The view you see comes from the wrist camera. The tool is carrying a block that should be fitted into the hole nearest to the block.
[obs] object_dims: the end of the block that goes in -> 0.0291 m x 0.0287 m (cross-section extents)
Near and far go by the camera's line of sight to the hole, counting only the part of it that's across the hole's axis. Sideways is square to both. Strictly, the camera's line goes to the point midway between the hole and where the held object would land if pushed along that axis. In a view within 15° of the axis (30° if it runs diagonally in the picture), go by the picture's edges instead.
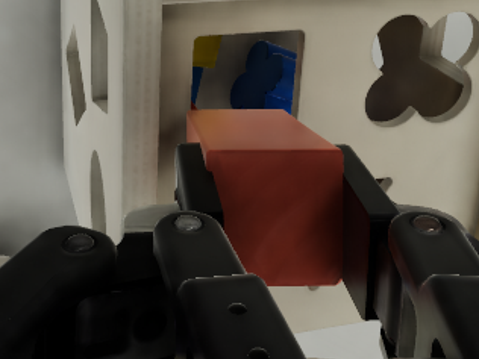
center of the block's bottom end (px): (235, 157)
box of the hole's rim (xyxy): [189, 29, 305, 145]
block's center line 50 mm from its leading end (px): (266, 204)
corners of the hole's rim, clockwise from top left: (193, 36), (305, 29), (295, 134), (189, 145)
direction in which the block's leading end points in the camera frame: [-0.02, -0.01, 1.00]
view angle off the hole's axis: 32°
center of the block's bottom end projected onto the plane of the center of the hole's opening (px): (225, 142)

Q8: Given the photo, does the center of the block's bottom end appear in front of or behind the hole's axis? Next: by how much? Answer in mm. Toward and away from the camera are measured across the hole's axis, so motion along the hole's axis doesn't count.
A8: behind, 11 mm

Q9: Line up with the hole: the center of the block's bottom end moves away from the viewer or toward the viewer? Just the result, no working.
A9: toward

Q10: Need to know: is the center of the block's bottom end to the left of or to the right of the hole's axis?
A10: left

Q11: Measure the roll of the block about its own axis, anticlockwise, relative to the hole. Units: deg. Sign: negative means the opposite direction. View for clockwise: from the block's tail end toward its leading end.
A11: 0

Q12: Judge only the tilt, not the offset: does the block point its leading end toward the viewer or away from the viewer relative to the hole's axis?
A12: away

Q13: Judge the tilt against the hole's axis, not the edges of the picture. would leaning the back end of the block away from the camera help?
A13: yes
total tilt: 22°
